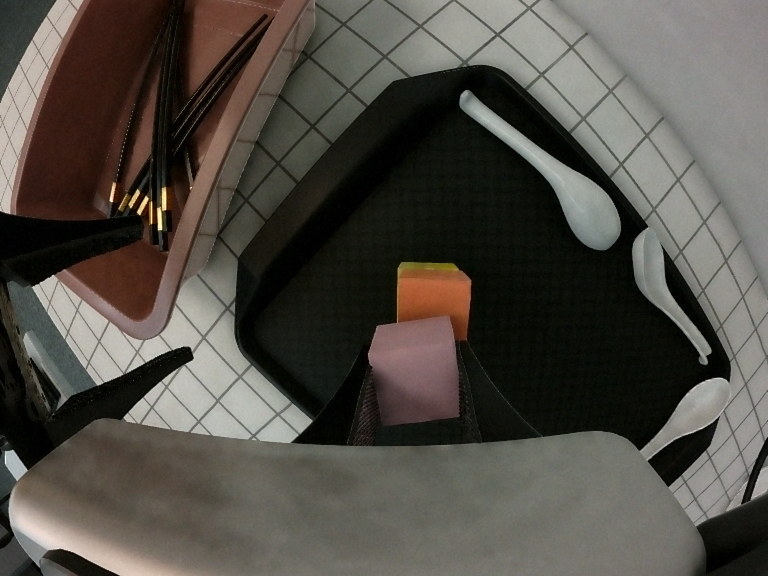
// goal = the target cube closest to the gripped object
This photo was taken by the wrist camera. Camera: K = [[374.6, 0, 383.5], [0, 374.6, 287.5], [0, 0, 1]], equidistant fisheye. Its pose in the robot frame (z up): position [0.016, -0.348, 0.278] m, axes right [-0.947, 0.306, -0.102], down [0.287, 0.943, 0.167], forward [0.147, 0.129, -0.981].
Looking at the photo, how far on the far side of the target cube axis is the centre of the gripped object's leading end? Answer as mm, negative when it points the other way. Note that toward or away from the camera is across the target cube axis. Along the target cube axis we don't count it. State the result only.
17.8

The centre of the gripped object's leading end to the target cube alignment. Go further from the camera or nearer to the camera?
nearer

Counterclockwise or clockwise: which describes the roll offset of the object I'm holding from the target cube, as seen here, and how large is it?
Counterclockwise, 11°.

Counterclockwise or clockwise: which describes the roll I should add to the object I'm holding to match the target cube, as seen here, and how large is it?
Clockwise, 11°.

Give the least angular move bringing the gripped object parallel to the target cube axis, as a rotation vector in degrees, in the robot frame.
[4, 0, 0]

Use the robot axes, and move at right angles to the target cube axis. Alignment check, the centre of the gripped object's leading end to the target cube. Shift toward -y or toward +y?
-y

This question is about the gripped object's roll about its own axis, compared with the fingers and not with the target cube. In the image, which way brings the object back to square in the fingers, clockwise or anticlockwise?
clockwise

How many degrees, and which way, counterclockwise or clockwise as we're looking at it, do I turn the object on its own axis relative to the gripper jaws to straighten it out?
6 degrees clockwise

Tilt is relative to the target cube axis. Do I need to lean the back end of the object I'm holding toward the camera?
Yes.

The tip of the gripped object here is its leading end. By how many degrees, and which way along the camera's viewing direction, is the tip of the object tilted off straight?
4° toward the camera

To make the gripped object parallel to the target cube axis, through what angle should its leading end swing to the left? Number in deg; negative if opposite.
-1
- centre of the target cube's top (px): [433, 314]
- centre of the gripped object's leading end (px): [417, 353]
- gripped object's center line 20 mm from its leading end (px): [417, 371]
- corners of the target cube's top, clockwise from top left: [398, 277], [471, 279], [467, 350], [396, 348]

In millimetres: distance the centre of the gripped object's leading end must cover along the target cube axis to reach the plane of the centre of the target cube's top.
Unclear from nearly end-on: roughly 0 to 7 mm. A side view would help.
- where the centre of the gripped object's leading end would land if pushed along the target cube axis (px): [418, 350]
